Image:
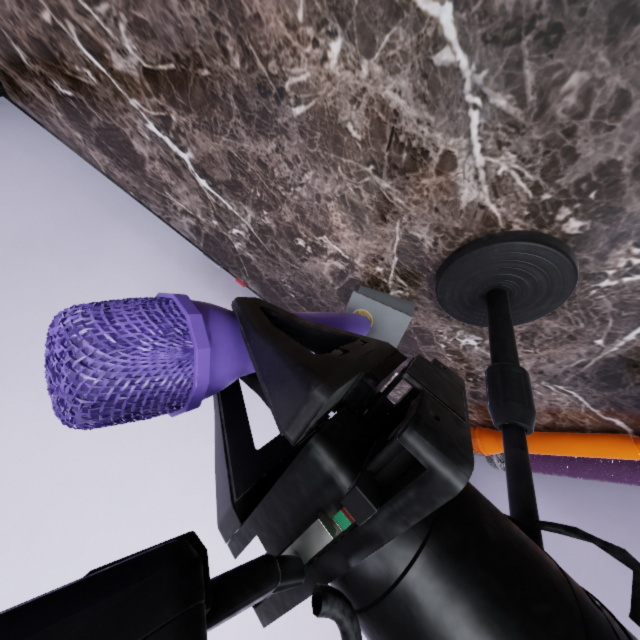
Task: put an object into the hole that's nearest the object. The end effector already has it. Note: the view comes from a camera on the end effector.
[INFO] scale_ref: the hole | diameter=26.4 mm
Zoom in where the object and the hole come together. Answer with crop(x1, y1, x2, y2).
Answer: crop(320, 260, 420, 360)
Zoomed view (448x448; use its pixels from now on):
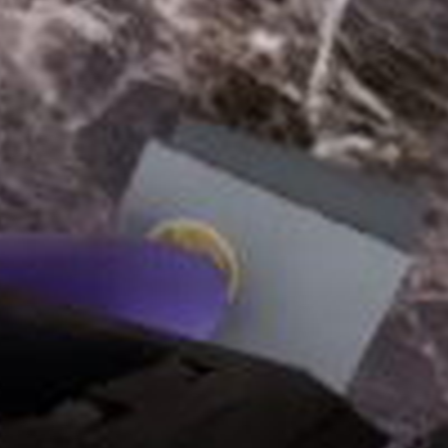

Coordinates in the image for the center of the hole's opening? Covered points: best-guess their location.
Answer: [183, 273]

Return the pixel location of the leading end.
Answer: [185, 292]

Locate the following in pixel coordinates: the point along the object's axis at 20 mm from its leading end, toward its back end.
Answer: [154, 296]

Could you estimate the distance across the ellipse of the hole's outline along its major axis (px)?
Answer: 97

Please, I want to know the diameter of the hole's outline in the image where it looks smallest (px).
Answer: 94

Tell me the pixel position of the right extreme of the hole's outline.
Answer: [231, 274]

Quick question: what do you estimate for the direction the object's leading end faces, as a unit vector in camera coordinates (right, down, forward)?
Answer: [0.55, -0.04, 0.83]

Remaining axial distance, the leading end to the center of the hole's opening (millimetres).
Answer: Can't tell exactly when looking along the axis: roughly 0 to 19 mm. A look from the side would settle it.

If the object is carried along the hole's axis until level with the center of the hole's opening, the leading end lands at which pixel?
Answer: [190, 289]

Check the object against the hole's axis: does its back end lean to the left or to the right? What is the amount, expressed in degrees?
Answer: 12° left

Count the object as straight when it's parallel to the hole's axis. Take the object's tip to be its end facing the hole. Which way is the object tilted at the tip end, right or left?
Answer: Right

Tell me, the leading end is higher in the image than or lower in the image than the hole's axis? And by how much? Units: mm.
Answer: 4.4 mm lower

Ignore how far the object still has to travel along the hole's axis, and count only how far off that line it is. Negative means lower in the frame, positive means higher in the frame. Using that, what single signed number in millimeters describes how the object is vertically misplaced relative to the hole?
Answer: -4.4 mm

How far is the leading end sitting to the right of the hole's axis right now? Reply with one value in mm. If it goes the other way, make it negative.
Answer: 2.0
